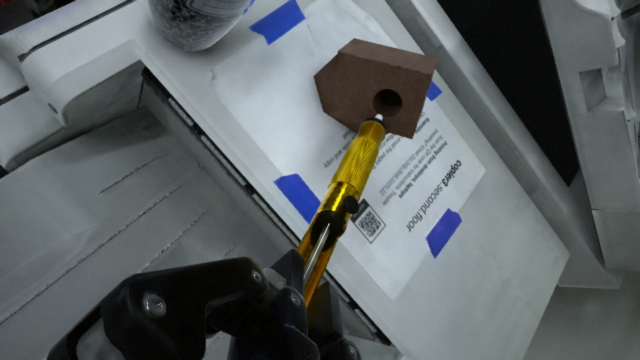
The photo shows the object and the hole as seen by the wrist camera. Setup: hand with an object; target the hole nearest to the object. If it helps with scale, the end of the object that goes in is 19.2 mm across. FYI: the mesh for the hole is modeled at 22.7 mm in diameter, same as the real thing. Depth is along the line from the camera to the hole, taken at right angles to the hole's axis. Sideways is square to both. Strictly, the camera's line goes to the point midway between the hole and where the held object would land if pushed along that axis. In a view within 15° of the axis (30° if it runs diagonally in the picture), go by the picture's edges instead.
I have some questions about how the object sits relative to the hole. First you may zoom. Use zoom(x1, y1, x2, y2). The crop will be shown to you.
zoom(330, 70, 440, 180)
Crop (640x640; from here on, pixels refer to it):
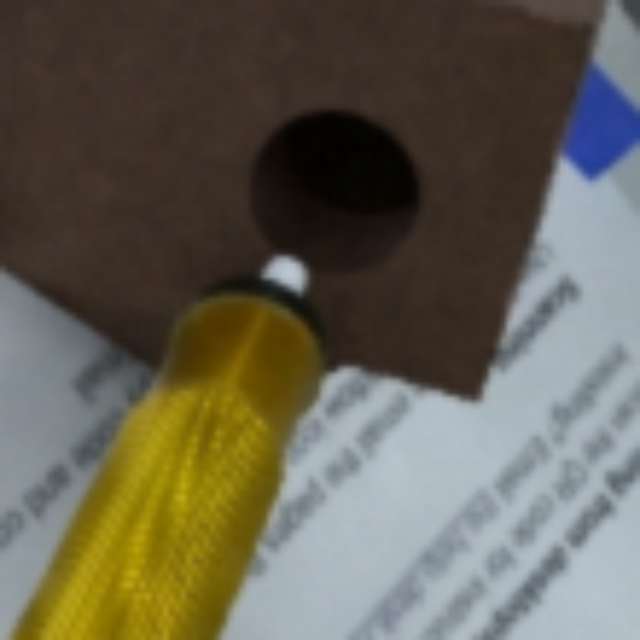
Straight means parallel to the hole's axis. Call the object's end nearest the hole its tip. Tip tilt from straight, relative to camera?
6° toward the camera.
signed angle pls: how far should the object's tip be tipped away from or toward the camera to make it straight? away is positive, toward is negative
+6°
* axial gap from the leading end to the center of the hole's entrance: 10 mm
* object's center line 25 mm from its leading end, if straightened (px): (243, 349)
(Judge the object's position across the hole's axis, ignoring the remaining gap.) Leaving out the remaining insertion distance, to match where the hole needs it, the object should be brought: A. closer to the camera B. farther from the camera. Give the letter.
A
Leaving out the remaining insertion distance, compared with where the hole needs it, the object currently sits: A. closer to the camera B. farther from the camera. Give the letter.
B
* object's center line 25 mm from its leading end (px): (241, 370)
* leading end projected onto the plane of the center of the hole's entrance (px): (302, 247)
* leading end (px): (286, 274)
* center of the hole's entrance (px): (332, 194)
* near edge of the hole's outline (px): (374, 122)
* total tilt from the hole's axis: 7°
